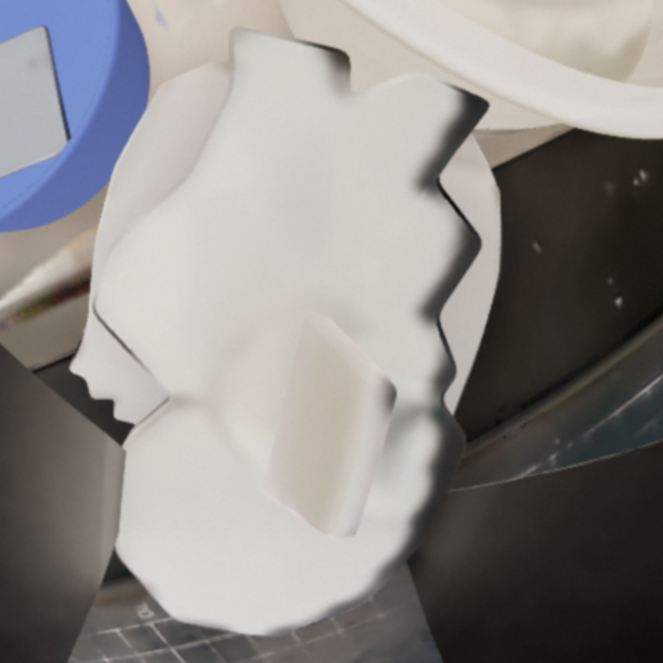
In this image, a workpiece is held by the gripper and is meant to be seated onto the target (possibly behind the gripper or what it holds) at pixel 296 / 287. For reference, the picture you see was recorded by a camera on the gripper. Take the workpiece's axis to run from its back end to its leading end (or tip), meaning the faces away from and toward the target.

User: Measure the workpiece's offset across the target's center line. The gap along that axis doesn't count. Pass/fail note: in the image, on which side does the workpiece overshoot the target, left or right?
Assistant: Left

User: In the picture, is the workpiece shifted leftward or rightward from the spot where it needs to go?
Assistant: It's shifted leftward.

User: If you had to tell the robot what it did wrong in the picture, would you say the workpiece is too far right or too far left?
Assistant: I'd say it's too far left.

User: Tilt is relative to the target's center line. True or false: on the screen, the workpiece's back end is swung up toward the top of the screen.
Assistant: False

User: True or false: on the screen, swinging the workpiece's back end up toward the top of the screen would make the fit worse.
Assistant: False

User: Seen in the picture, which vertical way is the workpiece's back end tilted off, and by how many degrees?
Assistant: Down, 5°

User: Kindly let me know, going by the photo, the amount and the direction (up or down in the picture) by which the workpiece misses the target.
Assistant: Down, 9.4 mm

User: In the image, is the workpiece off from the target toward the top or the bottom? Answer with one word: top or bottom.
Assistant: bottom

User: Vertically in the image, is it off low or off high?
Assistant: Low
